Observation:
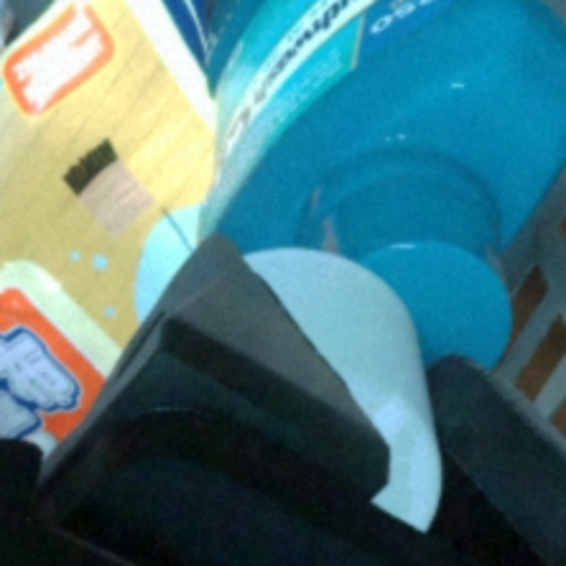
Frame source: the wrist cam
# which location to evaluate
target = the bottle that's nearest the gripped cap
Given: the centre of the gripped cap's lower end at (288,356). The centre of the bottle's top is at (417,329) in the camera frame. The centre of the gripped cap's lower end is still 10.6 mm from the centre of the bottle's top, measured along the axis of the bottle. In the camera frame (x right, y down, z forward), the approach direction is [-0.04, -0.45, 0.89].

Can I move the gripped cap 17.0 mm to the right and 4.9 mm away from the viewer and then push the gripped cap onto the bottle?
Not yet. Tilt the gripped cap's back end 4 degrees toward the viewer, pivoting on its leading end. Then make that move, and slide it straight on.
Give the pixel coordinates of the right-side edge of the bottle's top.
(513,317)
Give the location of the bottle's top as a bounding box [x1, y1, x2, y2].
[321, 244, 513, 410]
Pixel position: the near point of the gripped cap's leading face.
(271,246)
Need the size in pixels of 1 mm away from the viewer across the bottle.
6.4
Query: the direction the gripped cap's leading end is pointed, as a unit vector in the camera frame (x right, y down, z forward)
[-0.04, -0.51, 0.86]
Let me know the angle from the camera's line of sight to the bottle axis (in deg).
31 degrees
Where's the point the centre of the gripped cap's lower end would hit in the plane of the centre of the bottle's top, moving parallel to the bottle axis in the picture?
(286,313)
